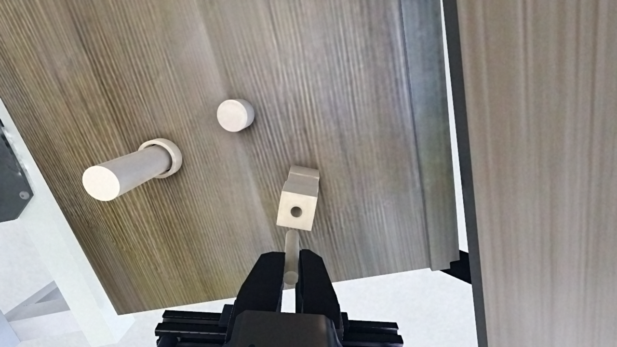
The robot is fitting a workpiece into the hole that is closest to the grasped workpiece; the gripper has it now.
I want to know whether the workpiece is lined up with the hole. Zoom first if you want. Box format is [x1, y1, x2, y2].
[240, 180, 340, 280]
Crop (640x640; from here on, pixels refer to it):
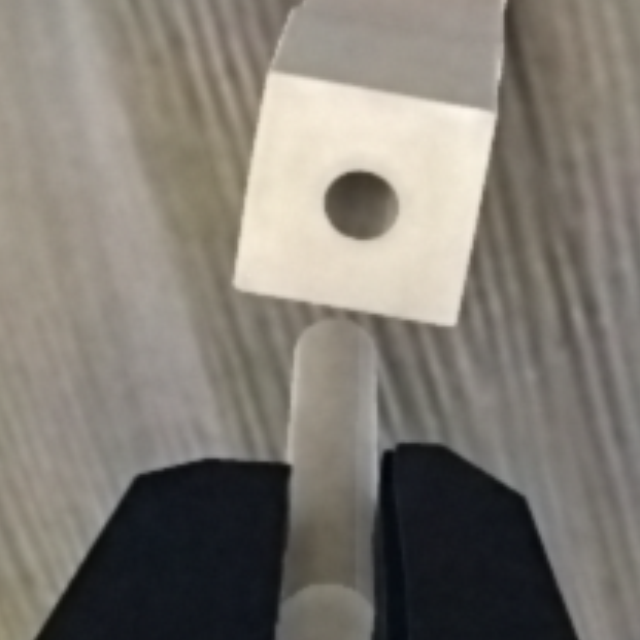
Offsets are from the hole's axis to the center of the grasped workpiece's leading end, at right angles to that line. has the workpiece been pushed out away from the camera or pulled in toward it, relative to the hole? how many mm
pushed out away from the camera, 2 mm
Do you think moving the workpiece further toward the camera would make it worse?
No
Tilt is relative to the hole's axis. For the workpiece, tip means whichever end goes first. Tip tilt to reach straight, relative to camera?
2° toward the camera.
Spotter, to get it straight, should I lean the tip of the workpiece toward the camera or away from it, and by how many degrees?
Toward the camera, 2°
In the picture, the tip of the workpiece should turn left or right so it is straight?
right
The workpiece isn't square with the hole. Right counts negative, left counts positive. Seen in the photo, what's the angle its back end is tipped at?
-4°
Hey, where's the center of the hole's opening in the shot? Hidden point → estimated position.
(361, 206)
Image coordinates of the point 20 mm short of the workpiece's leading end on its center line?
(331, 453)
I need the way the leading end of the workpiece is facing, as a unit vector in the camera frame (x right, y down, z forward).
[-0.04, -0.27, 0.96]
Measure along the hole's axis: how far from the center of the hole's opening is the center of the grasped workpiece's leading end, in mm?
33 mm
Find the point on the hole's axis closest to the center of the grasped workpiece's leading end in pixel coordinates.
(339, 336)
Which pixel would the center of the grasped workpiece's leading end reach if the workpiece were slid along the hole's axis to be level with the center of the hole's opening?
(357, 220)
